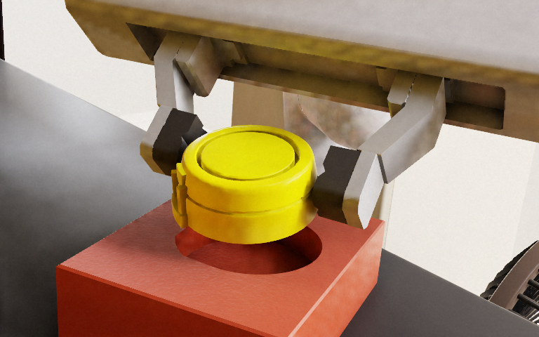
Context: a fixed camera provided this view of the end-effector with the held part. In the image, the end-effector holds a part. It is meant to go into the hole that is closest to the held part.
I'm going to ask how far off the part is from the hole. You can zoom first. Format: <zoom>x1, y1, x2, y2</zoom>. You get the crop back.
<zoom>120, 47, 410, 337</zoom>
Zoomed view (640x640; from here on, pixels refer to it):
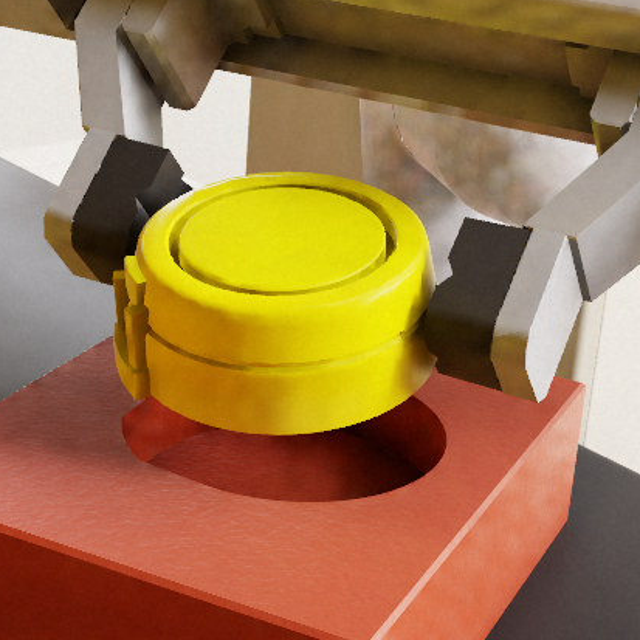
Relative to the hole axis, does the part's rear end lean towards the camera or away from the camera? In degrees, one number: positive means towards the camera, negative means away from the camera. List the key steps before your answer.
Leading end at [277, 347]
10 mm back along its center line: [275, 287]
If it were straight, that would be at [282, 281]
The difference has a component of 4.6 px towards the camera
At about 2.56 px/mm, that's 4.6 / 2.56 = 1.8 mm
Its rear end leans asin(1.8 / 10) = 10° that way, so its leading end points away from the camera
=> +10
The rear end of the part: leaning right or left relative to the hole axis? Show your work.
Leading end at [277, 347]
10 mm back along its center line: [275, 287]
If it were straight, that would be at [282, 281]
The difference has a component of 5.9 px left
At about 7.13 px/mm, that's 5.9 / 7.13 = 0.8 mm
Its rear end leans asin(0.8 / 10) = 5° that way, so its leading end points right
=> left
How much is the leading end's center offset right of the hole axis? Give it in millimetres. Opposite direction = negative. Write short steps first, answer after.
Leading end at [277, 347], hole at [285, 426]
Gap along the axis ≈ 12.0 mm
Pushed straight in, it lands at [273, 422]
Its miss has a component of 12.2 px left
Scale that way ≈ 6.88 px/mm
Offset = 12.2 / 6.88 = 1.8 mm
=> -1.8
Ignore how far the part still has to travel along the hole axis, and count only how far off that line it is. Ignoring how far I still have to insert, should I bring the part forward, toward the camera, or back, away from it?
I should bring it forward.
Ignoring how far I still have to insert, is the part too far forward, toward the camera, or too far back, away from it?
It's too far back.
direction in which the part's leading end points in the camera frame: [0.01, 0.86, 0.51]
